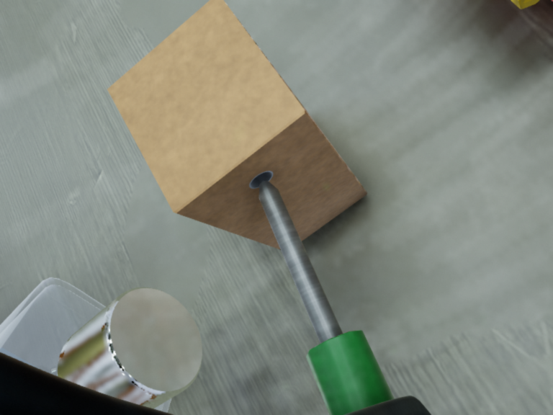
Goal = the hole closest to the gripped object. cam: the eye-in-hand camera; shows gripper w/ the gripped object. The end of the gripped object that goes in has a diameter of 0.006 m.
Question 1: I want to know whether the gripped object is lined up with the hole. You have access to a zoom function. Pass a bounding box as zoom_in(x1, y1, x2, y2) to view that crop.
zoom_in(200, 150, 340, 290)
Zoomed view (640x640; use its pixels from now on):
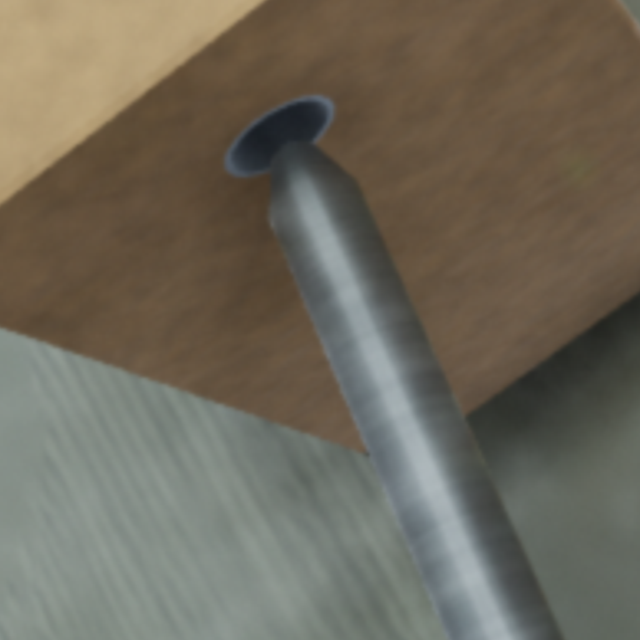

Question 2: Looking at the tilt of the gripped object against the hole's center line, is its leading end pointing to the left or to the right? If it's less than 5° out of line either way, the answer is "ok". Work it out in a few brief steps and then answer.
Leading end at (291, 151)
30 mm back along its center line: (477, 574)
If it were straight, that would be at (548, 548)
The difference has a component of 73.2 px to the left
At about 17.52 px/mm, that's 73.2 / 17.52 = 4.2 mm
Its back end leans asin(4.2 / 30) = 8° that way, so its leading end points to the right
Answer: right

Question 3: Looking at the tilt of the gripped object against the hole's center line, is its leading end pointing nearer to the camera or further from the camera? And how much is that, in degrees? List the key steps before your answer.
If it were straight, the gripped object would be seen about 65° from end-on
It's seen about 61° from end-on
Its back end leans 65 - 61 = 4° nearer to the camera, so its leading end points further from the camera
Answer: further, 4°
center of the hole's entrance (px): (280, 136)
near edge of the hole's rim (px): (266, 116)
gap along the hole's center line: 1.2 mm
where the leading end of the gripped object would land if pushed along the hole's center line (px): (282, 137)
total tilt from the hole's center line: 9°
